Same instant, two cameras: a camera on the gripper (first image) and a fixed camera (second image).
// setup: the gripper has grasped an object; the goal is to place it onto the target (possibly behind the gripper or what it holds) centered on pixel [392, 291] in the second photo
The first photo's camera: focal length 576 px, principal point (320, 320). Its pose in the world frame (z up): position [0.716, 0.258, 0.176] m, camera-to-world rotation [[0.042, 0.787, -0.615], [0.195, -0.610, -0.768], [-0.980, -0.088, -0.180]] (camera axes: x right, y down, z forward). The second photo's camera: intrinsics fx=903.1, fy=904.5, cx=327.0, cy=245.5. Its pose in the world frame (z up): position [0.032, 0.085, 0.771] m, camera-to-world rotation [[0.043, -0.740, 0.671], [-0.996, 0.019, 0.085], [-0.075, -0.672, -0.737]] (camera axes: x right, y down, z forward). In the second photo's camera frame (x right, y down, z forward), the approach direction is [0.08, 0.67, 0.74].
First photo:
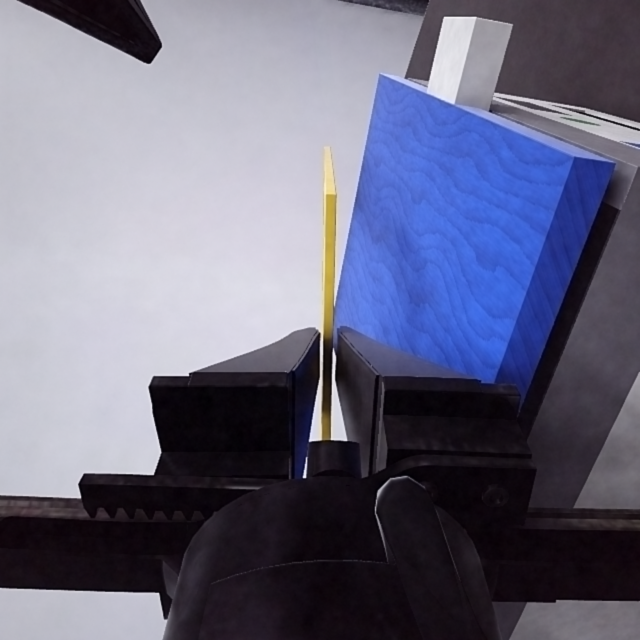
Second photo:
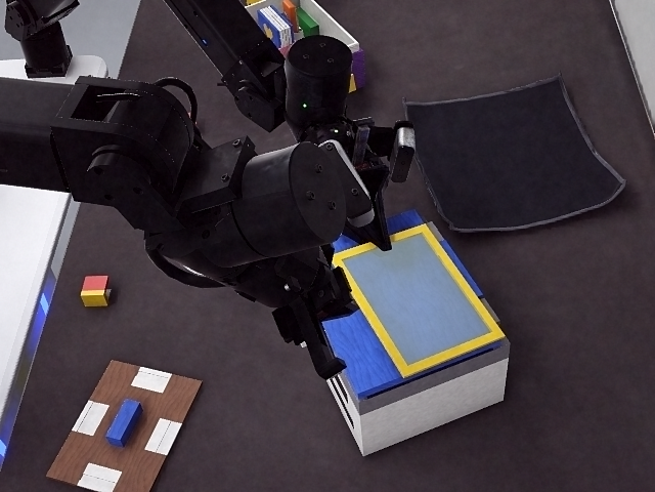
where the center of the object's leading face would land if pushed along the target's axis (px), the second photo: (414, 308)

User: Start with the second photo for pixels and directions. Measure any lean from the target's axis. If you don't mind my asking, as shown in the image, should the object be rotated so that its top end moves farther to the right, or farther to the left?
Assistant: Its top end should move 11° farther to the left.

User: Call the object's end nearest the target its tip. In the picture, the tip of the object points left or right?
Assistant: left
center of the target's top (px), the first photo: (388, 299)
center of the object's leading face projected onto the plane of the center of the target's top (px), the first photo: (369, 292)
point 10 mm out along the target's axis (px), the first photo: (363, 296)
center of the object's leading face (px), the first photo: (330, 288)
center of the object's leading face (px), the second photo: (414, 296)

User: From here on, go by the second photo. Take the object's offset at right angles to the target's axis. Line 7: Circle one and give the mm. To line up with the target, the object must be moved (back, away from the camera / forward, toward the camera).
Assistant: Back, away from the camera, 21 mm

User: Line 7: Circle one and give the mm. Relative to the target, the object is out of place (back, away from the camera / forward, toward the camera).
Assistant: Forward, toward the camera, 21 mm

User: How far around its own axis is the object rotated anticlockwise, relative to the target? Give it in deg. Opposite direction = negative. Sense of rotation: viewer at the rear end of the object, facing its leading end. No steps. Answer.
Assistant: 5

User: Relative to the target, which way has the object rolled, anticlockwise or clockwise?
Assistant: anticlockwise
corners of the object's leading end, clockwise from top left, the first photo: (330, 146), (336, 194), (329, 493), (326, 335)

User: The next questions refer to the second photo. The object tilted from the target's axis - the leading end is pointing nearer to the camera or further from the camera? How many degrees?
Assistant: 3° further

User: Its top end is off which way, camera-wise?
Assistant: Toward the camera.
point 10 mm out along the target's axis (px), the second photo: (392, 285)

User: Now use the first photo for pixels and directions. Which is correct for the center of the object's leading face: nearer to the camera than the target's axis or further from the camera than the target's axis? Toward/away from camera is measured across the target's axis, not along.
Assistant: further

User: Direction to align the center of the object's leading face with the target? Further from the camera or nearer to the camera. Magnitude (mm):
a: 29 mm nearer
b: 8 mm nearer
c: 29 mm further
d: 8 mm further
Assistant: a

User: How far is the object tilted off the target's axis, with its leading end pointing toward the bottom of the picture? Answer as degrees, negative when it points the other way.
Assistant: -5

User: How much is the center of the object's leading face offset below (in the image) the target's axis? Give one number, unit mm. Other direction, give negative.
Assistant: -2
